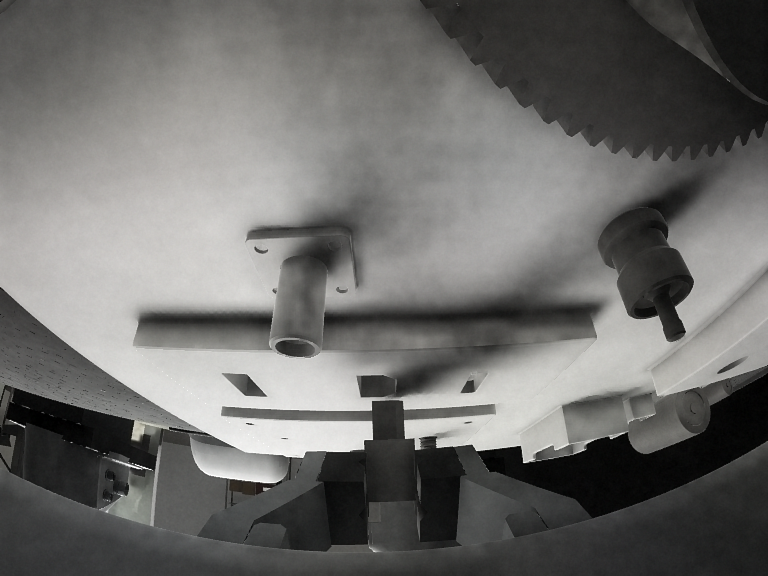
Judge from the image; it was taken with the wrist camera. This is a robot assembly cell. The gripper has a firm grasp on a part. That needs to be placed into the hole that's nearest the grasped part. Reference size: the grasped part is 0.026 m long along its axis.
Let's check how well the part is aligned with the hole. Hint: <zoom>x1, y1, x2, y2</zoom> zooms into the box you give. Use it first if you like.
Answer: <zoom>280, 350, 450, 520</zoom>
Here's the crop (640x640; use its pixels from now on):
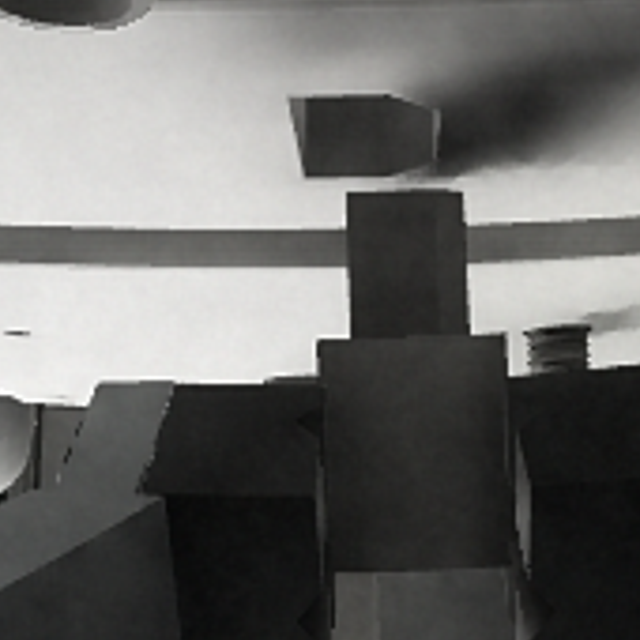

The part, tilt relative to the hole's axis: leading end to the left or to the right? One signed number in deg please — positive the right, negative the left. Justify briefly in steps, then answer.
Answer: Leading end at (404, 203)
20 mm back along its center line: (414, 471)
If it were straight, that would be at (412, 472)
The difference has a component of 2.6 px to the right
At about 14.28 px/mm, that's 2.6 / 14.28 = 0.2 mm
Its rear end leans asin(0.2 / 20) = 1° that way, so its leading end points to the left
Final answer: -1

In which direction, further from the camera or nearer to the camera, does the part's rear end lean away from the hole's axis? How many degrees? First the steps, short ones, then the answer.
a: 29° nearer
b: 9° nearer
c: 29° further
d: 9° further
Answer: If it were straight, the part would be seen about 74° from end-on
It's seen about 83° from end-on
Its rear end leans 83 - 74 = 9° further from the camera, so its leading end points nearer to the camera
Final answer: d

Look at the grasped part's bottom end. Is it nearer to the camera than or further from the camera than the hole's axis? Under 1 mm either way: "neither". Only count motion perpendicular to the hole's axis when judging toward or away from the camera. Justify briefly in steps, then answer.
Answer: Leading end at (404, 203), hole at (365, 141)
Gap along the axis ≈ 3.8 mm
Pushed straight in, it lands at (402, 155)
Its miss has a component of 14.3 px further from the camera
Scale that way ≈ 4.24 px/mm
Offset = 14.3 / 4.24 = 3.4 mm
Final answer: further

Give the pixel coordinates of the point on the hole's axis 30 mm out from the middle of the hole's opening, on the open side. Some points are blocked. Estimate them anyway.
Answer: (374, 558)

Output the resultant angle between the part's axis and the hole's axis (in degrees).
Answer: 10°
